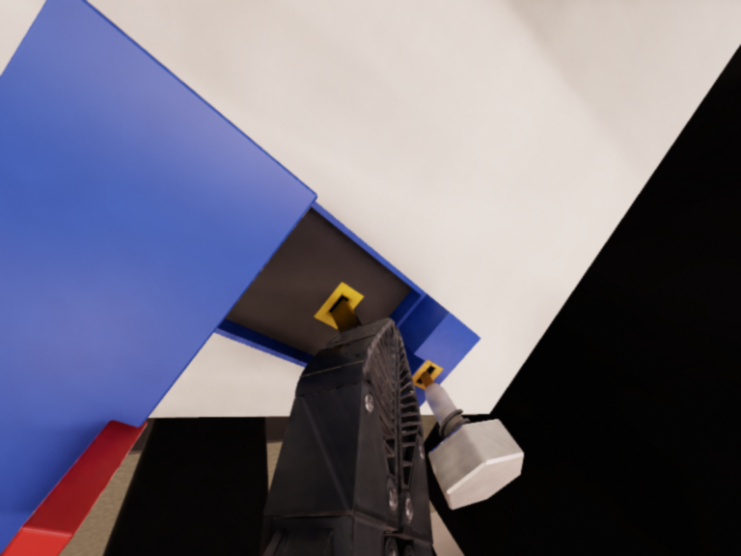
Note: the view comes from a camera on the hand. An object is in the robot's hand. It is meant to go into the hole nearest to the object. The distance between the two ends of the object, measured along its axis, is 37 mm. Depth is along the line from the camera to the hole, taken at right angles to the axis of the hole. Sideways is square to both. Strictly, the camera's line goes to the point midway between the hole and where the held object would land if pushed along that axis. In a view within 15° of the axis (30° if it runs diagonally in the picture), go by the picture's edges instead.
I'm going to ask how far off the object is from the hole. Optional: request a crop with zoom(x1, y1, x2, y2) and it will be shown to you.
zoom(290, 270, 390, 370)
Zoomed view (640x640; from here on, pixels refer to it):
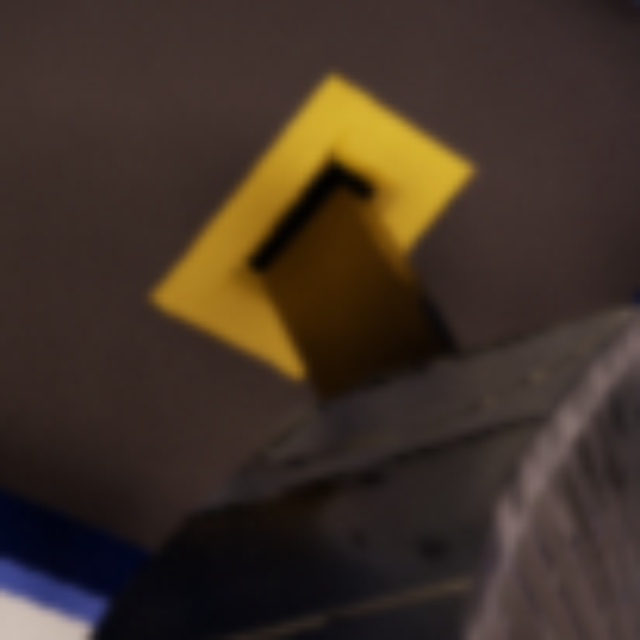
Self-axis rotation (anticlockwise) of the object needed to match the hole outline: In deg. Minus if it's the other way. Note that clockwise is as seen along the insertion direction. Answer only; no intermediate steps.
2
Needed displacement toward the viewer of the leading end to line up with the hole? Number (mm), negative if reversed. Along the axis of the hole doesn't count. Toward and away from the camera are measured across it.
0.5
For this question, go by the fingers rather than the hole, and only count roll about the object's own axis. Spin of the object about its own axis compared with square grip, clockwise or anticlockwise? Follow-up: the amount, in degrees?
14° anticlockwise
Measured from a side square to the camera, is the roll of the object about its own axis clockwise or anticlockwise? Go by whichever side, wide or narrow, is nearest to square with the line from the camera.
anticlockwise
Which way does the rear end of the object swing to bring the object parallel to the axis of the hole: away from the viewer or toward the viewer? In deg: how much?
1° toward
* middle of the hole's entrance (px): (316, 233)
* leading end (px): (317, 243)
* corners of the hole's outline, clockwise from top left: (335, 151), (397, 191), (297, 312), (232, 277)
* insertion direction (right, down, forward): [-0.37, -0.40, 0.84]
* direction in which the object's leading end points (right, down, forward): [-0.38, -0.41, 0.83]
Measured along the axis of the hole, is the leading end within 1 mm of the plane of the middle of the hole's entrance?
yes
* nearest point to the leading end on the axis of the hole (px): (318, 237)
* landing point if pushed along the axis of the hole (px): (315, 239)
